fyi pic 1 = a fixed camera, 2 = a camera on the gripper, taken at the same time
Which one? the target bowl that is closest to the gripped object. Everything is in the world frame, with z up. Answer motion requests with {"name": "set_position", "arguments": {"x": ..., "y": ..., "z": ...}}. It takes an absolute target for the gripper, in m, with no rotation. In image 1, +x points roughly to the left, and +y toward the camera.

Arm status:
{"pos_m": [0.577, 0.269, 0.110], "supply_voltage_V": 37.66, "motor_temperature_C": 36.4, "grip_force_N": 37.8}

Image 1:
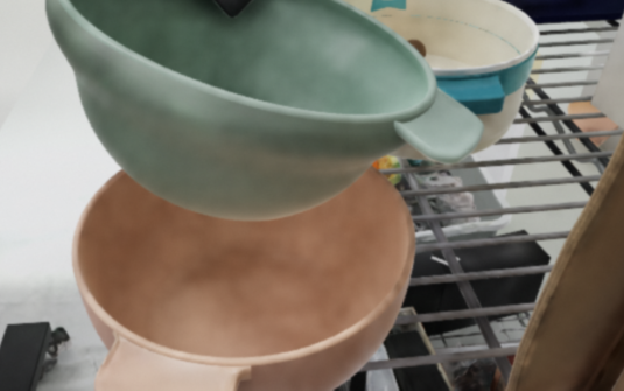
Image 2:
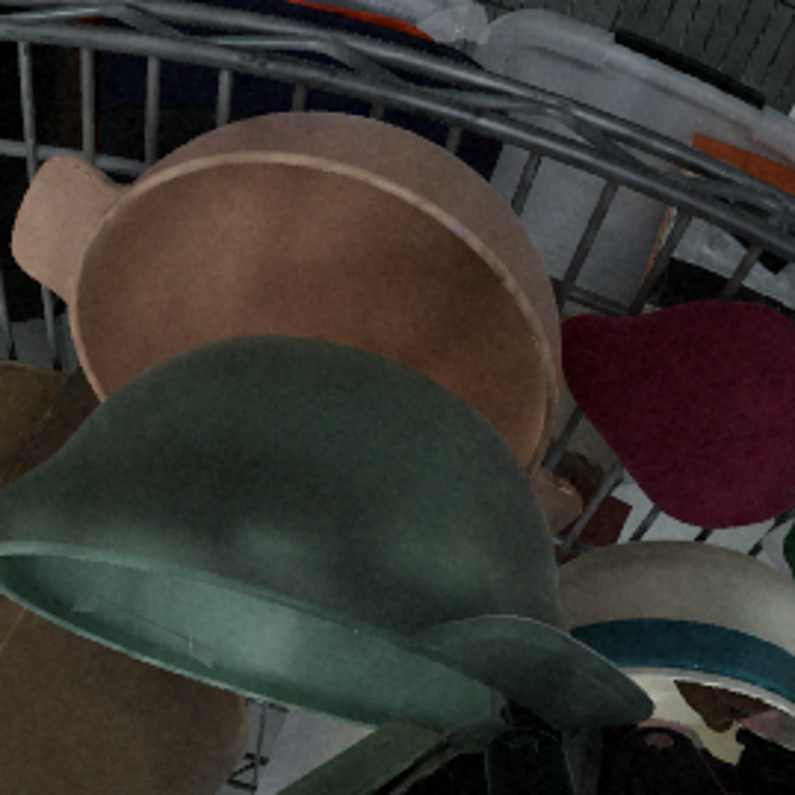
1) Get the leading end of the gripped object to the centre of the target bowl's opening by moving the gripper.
{"name": "set_position", "arguments": {"x": 0.567, "y": 0.283, "z": 0.090}}
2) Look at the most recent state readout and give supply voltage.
37.66 V
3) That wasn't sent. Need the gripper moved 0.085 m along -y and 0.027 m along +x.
{"name": "set_position", "arguments": {"x": 0.604, "y": 0.184, "z": 0.110}}
